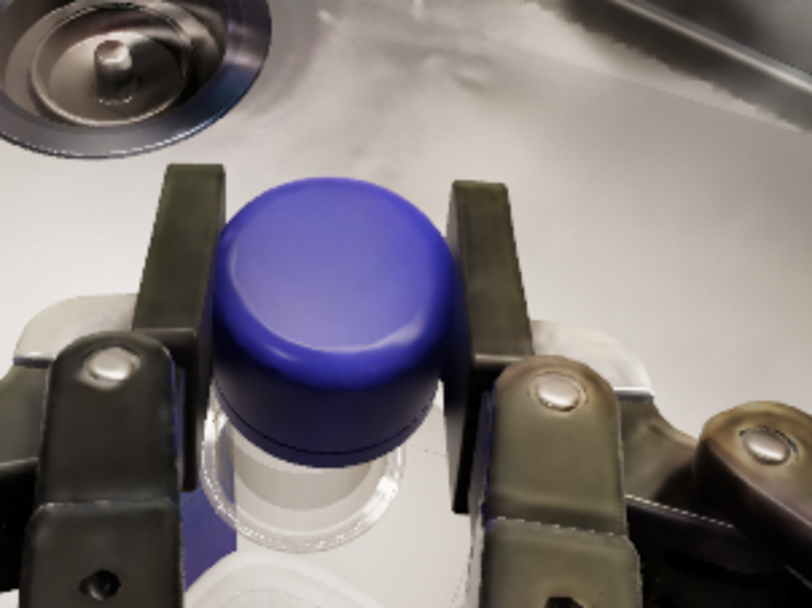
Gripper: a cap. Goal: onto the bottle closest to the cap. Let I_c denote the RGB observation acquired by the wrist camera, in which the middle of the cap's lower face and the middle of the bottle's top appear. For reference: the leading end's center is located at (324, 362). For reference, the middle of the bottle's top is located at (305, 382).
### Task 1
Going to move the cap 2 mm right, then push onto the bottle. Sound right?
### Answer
No. That move goes the wrong way. Tilt the cap's upper end 3 degrees to the near side, pivoting on its leading end. Move the cap 2 mm left. Then slide it straight on.
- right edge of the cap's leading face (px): (439, 369)
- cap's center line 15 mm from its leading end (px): (331, 297)
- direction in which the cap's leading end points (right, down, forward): [-0.05, 0.68, 0.73]
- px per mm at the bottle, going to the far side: 6.8
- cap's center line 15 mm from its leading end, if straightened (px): (328, 304)
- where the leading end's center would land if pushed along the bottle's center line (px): (323, 385)
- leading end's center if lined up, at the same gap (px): (306, 359)
